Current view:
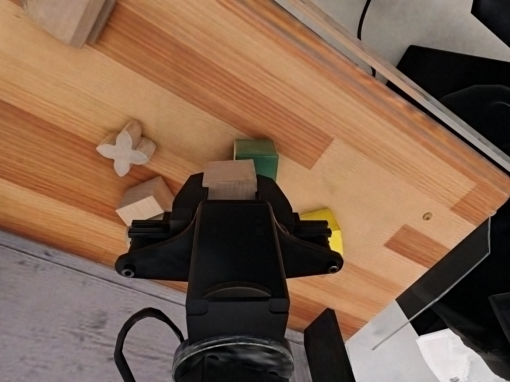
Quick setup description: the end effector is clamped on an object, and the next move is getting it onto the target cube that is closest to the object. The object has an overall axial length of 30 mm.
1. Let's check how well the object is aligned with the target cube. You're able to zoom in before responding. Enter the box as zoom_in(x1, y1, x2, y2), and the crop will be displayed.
zoom_in(140, 100, 300, 260)
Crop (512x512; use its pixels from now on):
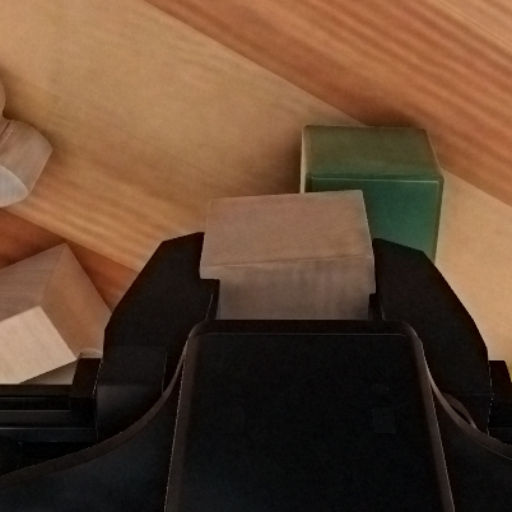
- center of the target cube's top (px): (371, 238)
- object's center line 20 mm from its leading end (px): (292, 307)
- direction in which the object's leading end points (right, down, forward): [-0.08, -0.48, 0.87]
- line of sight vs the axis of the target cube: 28 deg
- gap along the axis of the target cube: 7 mm
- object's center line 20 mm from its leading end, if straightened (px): (292, 309)
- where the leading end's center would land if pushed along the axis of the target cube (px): (290, 241)
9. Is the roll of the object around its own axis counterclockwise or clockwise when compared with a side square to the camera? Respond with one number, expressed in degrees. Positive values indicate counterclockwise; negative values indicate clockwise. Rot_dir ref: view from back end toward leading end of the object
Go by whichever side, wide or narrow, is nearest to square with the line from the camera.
3
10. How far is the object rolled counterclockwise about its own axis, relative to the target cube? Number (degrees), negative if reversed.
6
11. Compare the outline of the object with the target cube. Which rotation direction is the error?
Counterclockwise
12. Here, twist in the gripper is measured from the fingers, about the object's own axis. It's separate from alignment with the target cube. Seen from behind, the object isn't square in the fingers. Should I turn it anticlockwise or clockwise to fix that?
clockwise
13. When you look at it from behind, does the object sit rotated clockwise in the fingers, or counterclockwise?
counterclockwise
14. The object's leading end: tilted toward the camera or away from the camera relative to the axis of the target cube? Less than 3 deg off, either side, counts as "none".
none
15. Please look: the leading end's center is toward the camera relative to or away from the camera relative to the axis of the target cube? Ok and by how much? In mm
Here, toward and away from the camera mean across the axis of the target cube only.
toward, 1 mm
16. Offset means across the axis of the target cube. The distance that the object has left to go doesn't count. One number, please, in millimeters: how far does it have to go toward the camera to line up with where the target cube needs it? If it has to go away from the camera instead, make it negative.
-1 mm
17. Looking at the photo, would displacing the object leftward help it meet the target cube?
No
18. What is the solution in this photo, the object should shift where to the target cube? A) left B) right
B
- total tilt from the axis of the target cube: 1 deg
